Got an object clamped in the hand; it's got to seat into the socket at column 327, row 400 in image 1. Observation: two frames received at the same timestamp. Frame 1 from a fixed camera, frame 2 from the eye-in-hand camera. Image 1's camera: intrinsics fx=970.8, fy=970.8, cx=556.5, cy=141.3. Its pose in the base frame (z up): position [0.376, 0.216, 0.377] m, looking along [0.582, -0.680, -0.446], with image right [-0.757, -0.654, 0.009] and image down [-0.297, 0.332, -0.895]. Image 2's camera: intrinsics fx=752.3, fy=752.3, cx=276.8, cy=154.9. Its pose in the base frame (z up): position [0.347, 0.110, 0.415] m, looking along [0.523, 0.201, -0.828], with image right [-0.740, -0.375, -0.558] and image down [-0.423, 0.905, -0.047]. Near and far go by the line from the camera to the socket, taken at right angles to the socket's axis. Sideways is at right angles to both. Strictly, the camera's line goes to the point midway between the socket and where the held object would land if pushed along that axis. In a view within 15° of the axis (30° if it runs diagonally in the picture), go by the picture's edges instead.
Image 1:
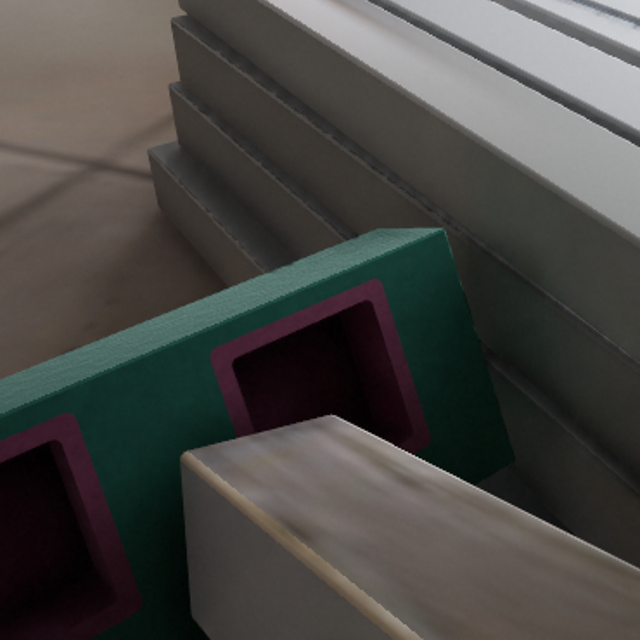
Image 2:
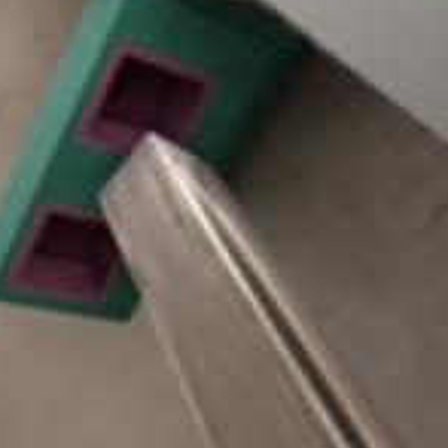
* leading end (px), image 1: (267, 512)
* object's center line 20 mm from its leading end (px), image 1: (328, 560)
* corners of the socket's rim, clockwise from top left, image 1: (230, 360), (370, 297), (415, 435), (281, 510)
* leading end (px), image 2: (157, 182)
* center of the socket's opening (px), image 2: (147, 109)
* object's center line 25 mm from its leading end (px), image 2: (189, 238)
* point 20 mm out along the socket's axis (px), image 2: (167, 145)
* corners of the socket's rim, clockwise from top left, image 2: (124, 52), (207, 84), (168, 160), (85, 134)
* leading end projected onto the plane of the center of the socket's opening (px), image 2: (149, 168)
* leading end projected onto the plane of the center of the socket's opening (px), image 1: (248, 500)
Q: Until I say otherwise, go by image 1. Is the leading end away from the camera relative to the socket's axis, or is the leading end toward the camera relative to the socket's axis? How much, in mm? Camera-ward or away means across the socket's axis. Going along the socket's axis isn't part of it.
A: toward, 3.8 mm
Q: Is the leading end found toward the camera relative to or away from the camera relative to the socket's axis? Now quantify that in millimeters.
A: toward, 3.8 mm
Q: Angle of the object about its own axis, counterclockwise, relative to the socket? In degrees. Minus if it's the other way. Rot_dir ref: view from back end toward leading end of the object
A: -13
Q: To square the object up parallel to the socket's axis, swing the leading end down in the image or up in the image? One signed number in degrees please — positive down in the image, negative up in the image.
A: +3
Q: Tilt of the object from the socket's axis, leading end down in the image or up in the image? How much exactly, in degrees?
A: up, 3 degrees
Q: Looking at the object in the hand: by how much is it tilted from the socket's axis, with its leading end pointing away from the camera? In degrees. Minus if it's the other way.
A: -3
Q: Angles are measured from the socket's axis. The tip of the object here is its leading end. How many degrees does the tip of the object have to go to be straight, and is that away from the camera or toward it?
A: 3°, away from the camera
